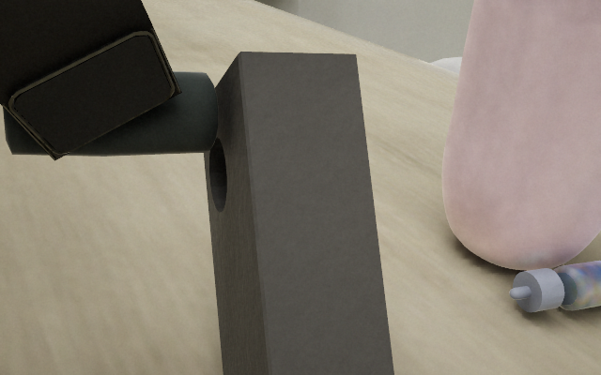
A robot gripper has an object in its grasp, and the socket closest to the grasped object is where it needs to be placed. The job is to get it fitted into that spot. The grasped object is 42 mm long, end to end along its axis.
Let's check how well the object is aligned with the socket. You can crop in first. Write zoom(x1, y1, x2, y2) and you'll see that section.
zoom(0, 0, 350, 350)
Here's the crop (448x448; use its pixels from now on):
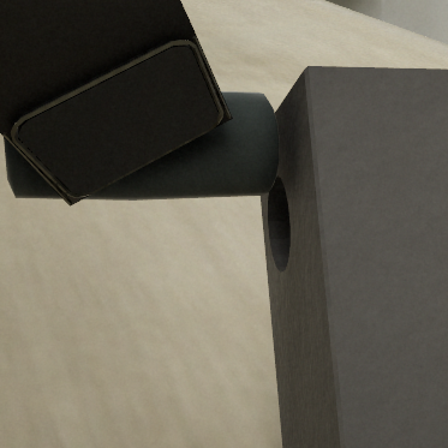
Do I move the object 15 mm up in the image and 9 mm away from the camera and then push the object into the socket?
No. That move goes the wrong way. Swing the object's tail end 7° away from the camera, pivoting on its leading end. Shift the object 15 mm down in the image and 9 mm away from the camera. Then guide it straight in.
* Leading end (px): (265, 144)
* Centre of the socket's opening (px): (278, 223)
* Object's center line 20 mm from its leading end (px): (150, 145)
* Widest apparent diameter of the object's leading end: 101 px
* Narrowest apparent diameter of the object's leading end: 32 px
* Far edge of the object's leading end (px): (250, 147)
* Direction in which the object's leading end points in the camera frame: [0.89, -0.08, 0.46]
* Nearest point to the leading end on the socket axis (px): (259, 224)
